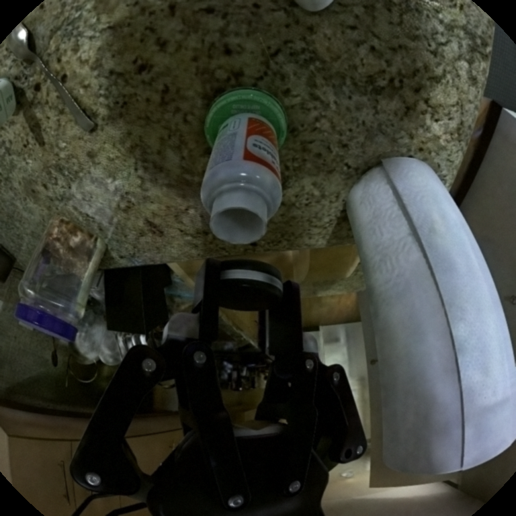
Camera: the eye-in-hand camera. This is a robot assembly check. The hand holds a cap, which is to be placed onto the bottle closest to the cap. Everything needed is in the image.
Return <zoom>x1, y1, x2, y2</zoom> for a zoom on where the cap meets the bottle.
<zoom>150, 130, 330, 310</zoom>
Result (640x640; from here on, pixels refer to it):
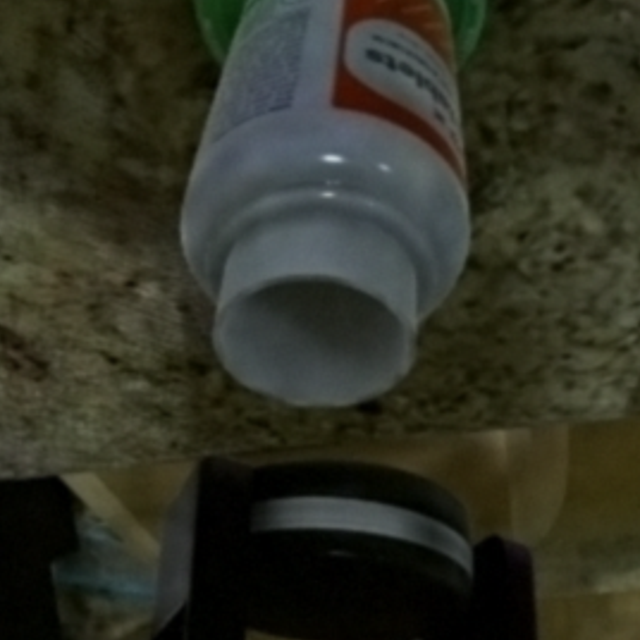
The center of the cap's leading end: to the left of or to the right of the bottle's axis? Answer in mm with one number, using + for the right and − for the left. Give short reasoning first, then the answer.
Leading end at (339, 520), bottle at (314, 347)
Gap along the axis ≈ 23.2 mm
Pushed straight on, it lands at (345, 396)
Its miss has a component of 34.1 px to the right
Scale that way ≈ 6.24 px/mm
Offset = 34.1 / 6.24 = 5.5 mm
=> 5.5
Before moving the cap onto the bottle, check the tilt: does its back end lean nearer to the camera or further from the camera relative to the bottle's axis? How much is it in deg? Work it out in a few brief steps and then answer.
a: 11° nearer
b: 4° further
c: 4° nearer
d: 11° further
If it were straight, the cap would be seen about 62° from end-on
It's seen about 66° from end-on
Its back end leans 66 - 62 = 4° further from the camera, so its leading end points nearer to the camera
=> b
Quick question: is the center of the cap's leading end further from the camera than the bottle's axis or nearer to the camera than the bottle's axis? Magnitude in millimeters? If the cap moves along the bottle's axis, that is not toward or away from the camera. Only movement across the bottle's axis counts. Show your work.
Leading end at (339, 520), bottle at (314, 347)
Gap along the axis ≈ 23.2 mm
Pushed straight on, it lands at (345, 396)
Its miss has a component of 47.0 px further from the camera
Scale that way ≈ 3.85 px/mm
Offset = 47.0 / 3.85 = 12.2 mm
=> 12.2 mm further
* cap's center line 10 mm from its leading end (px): (334, 582)
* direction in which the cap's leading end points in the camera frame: [0.04, -0.87, 0.48]
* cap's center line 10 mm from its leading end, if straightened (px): (336, 580)
